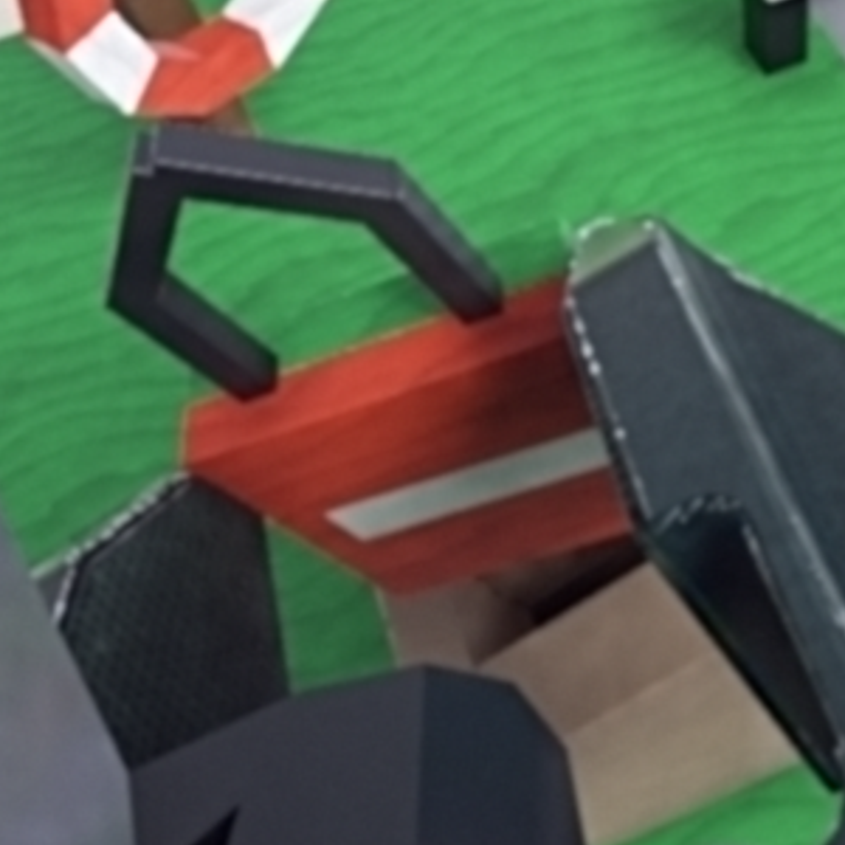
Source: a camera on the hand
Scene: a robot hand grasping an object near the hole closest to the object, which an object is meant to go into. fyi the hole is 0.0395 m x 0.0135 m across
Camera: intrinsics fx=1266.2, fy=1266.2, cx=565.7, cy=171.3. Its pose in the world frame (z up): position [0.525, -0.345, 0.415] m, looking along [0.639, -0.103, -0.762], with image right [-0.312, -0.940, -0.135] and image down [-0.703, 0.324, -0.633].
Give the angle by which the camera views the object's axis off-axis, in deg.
33°
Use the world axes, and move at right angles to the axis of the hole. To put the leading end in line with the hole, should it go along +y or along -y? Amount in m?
+y, 0.0006 m
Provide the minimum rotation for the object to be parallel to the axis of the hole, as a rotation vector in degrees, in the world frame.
[-4, -2, 1]
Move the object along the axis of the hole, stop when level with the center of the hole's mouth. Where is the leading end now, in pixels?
[600, 531]
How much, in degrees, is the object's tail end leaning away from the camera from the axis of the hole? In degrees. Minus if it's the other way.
0
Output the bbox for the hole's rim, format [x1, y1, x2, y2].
[440, 394, 764, 669]
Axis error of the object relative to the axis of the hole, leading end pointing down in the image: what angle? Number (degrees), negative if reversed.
5
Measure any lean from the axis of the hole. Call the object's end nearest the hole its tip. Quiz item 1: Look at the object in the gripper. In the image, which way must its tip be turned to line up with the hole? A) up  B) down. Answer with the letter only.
A
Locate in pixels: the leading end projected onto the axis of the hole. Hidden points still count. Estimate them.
[543, 499]
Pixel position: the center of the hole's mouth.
[594, 530]
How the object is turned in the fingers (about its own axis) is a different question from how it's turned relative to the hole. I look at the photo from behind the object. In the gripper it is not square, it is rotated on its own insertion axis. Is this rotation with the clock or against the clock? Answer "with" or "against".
with
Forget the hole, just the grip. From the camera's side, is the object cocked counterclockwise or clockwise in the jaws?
clockwise
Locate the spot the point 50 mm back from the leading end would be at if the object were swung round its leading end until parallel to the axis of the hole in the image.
[254, 317]
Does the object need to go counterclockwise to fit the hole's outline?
Yes
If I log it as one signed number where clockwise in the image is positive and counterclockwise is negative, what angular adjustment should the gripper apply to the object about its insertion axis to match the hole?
-14°
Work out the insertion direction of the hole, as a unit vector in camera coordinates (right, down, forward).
[0.45, 0.48, 0.75]
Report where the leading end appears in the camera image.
[549, 500]
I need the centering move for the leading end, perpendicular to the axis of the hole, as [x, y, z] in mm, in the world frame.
[0.5, 0.6, -0.2]
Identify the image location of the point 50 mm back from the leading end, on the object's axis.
[289, 272]
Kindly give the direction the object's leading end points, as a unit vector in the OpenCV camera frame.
[0.40, 0.55, 0.73]
